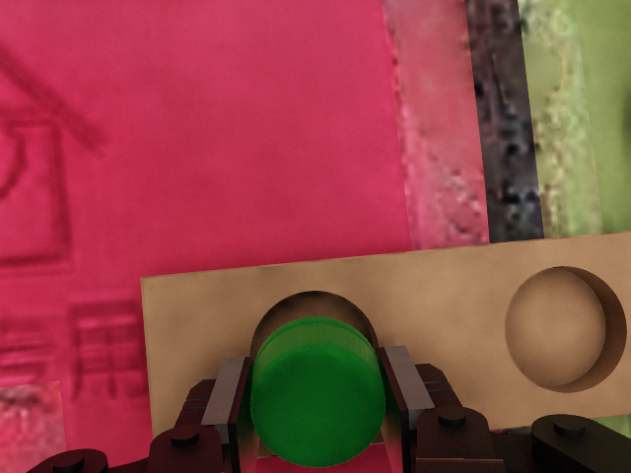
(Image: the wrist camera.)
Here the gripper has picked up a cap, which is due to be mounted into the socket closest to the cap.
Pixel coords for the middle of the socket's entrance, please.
[315, 355]

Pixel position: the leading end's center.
[316, 374]

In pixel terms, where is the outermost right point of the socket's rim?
[379, 355]

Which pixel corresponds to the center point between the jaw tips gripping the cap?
[318, 400]

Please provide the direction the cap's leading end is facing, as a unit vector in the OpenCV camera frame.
[-0.02, -0.25, 0.97]

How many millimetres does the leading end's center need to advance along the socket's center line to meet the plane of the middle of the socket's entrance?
Can't tell exactly from nearly end-on: roughly 1 to 18 mm. A look from the side would settle it.

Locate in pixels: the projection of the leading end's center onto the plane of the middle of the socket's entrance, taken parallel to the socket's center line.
[314, 371]

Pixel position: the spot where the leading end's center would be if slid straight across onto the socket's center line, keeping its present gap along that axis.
[316, 358]

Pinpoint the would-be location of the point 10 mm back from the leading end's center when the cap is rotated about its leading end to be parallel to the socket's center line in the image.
[319, 380]

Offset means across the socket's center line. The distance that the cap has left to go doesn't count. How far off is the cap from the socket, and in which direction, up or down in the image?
3.8 mm down

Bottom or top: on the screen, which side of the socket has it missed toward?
bottom

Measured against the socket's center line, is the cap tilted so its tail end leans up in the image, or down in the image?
down

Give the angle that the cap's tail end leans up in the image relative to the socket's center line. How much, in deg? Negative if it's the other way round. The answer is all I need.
-18

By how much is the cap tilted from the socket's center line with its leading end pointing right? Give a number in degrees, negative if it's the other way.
+2

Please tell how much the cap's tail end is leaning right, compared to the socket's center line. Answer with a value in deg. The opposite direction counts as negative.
-2
